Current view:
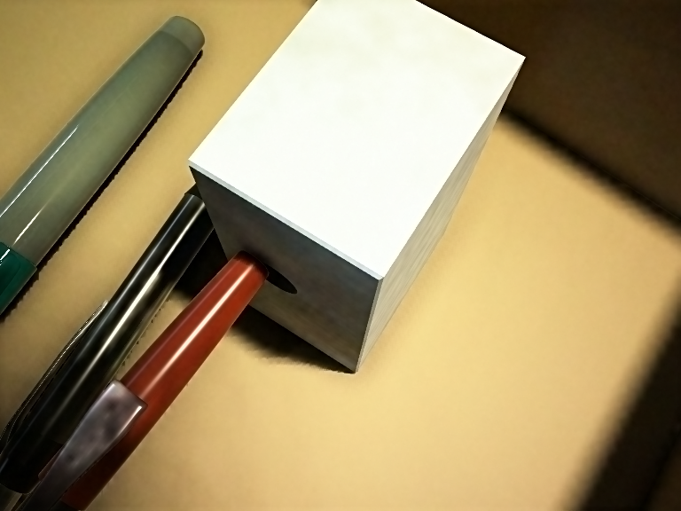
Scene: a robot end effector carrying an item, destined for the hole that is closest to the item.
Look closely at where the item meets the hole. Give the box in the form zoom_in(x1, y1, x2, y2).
zoom_in(100, 170, 370, 440)
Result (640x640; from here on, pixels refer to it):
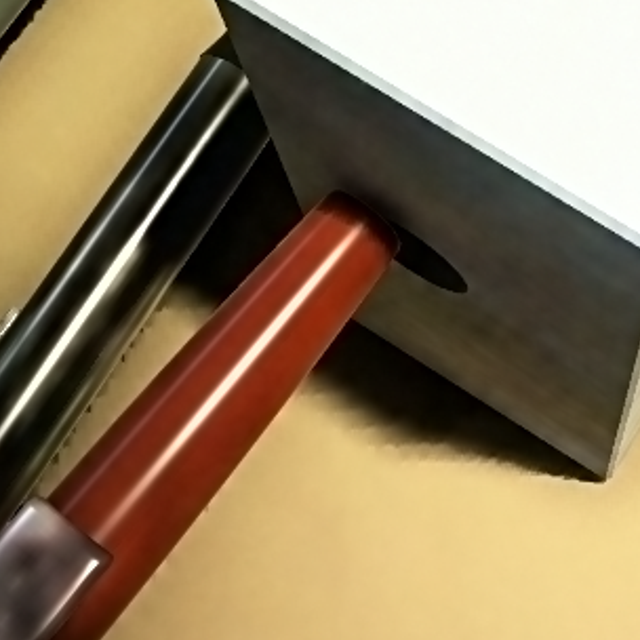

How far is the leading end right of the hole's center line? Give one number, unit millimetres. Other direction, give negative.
-4.6

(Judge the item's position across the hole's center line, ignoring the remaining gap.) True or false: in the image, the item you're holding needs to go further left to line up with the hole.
False

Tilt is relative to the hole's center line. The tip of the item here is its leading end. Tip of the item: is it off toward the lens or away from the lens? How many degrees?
Toward the lens, 2°

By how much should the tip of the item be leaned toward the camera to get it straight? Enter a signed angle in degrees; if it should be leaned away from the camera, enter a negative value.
-2°

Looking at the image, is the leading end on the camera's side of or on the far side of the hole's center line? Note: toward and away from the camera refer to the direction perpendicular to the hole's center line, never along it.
Camera's side

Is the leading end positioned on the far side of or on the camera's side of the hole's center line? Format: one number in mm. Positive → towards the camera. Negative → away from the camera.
6.1

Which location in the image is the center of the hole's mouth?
[408, 250]

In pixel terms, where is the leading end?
[369, 215]

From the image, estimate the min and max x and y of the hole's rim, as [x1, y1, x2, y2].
[348, 206, 467, 293]

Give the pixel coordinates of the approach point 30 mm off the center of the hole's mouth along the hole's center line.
[206, 534]

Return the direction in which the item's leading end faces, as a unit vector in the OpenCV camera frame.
[0.60, -0.76, 0.27]

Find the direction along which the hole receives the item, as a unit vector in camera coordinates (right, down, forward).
[0.54, -0.79, 0.30]

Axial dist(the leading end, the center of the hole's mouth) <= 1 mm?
Yes

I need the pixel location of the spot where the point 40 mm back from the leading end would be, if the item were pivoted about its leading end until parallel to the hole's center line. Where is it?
[76, 619]

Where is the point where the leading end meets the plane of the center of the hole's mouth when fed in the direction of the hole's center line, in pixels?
[374, 208]
